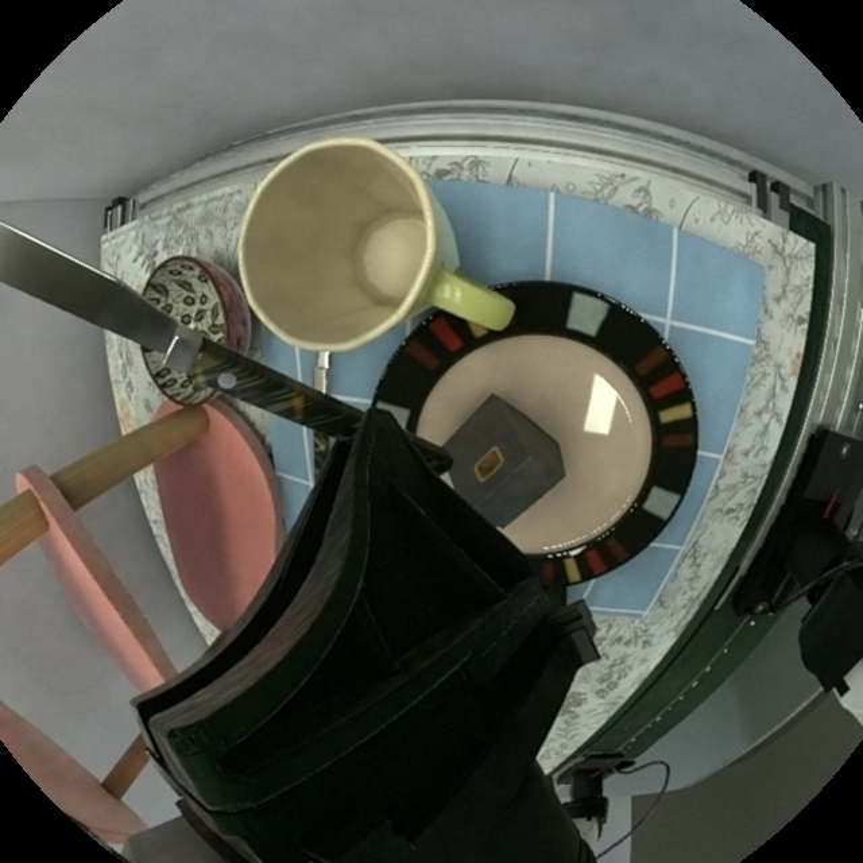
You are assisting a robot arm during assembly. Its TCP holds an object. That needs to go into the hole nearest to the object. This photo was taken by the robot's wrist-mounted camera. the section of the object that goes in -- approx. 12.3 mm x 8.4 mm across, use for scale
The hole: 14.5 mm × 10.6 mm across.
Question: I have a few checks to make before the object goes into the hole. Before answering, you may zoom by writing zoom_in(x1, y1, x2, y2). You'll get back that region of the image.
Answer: zoom_in(410, 410, 550, 550)
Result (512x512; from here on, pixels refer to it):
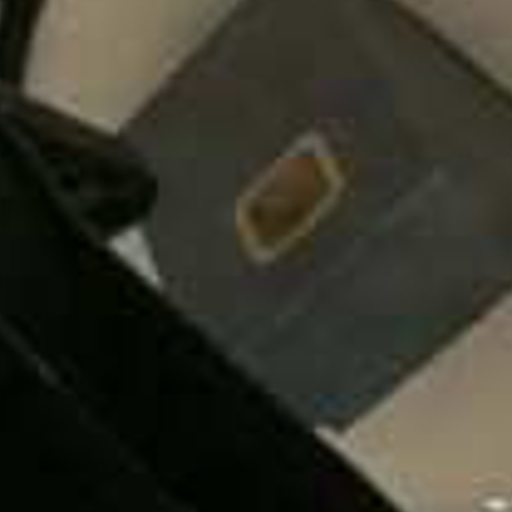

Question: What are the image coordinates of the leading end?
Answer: (132, 201)

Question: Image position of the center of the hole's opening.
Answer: (287, 199)

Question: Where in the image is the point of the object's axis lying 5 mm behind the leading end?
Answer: (108, 191)

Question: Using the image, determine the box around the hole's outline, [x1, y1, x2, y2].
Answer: [241, 140, 335, 258]

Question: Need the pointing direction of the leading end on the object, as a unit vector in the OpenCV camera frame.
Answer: [0.62, 0.31, 0.72]

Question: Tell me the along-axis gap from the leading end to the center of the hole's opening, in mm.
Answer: 28.0

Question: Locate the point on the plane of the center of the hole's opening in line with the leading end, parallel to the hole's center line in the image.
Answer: (277, 262)

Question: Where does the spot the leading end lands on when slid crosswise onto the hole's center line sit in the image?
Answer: (145, 132)

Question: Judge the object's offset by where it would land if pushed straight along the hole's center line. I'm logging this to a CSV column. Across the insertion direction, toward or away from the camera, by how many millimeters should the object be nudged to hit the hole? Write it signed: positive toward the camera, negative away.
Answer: -3.3

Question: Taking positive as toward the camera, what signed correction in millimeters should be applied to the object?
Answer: -3.3 mm

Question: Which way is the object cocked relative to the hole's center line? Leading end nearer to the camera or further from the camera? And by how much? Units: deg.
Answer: 12 deg further

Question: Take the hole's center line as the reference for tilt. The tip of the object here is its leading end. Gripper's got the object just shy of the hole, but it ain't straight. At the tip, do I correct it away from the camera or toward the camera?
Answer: Toward

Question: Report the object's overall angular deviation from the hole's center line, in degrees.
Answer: 12
